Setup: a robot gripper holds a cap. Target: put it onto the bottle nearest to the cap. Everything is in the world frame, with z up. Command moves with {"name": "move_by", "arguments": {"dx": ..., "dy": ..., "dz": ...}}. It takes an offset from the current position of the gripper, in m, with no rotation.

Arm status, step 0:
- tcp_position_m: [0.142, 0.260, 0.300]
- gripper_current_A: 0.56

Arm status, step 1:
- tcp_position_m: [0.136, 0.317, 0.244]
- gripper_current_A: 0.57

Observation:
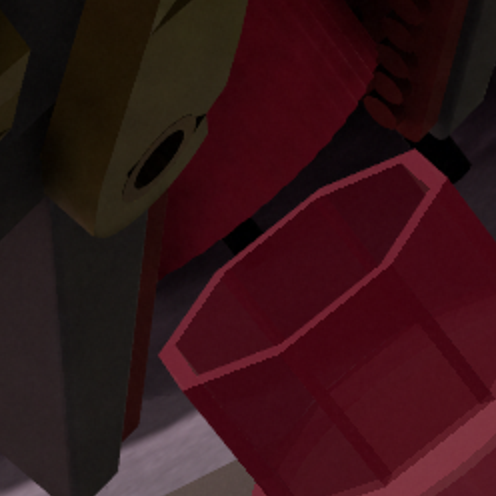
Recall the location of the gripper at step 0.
[0.142, 0.260, 0.300]
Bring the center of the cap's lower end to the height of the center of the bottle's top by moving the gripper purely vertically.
{"name": "move_by", "arguments": {"dx": 0.000, "dy": 0.000, "dz": -0.009}}
